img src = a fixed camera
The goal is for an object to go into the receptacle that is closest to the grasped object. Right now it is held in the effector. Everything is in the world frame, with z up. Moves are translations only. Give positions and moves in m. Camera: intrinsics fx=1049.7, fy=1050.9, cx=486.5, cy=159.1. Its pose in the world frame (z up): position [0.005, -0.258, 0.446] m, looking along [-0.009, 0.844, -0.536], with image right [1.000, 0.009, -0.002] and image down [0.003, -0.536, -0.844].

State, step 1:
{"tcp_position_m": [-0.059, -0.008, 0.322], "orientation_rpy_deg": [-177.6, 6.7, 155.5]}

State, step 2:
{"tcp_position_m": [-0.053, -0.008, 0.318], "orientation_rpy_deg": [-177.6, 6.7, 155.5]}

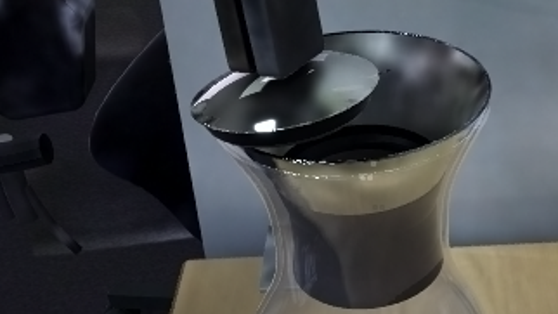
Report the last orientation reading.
[-177.6, 6.7, 155.5]

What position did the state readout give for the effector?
[-0.053, -0.008, 0.318]
